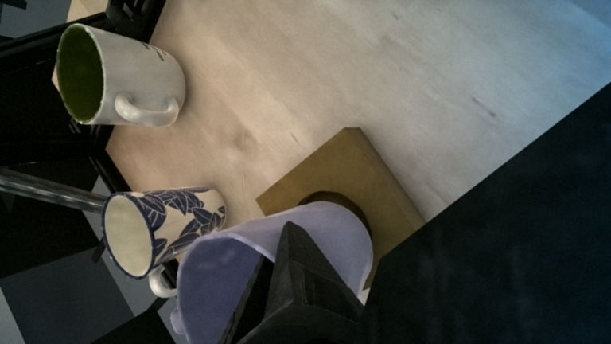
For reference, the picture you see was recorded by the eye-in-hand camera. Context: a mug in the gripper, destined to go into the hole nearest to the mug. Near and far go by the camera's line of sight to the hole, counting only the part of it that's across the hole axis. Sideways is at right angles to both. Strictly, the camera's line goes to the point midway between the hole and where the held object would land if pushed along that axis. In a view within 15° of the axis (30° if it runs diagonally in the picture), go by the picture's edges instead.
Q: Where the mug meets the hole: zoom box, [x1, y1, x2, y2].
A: [240, 150, 410, 320]
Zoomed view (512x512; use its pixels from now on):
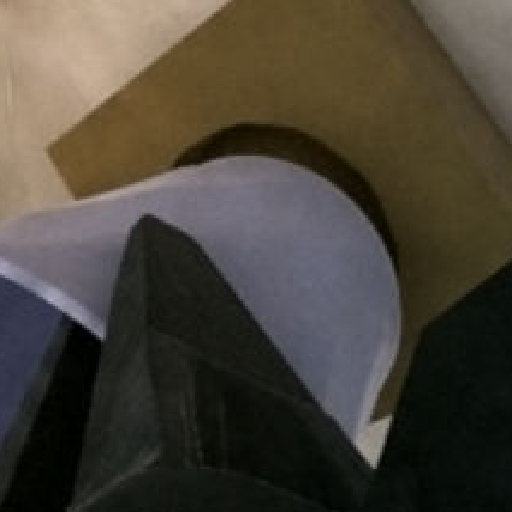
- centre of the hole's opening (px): (267, 251)
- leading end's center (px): (268, 286)
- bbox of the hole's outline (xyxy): [154, 123, 398, 376]
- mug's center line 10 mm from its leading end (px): (251, 301)
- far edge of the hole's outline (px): (188, 322)
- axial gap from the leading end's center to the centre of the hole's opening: 17 mm
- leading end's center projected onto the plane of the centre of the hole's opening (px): (292, 264)
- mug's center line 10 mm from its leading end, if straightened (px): (251, 302)

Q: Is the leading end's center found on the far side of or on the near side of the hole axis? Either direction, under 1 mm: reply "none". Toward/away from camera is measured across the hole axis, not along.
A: near side

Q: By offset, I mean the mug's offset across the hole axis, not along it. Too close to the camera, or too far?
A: Too close.
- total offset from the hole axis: 8 mm
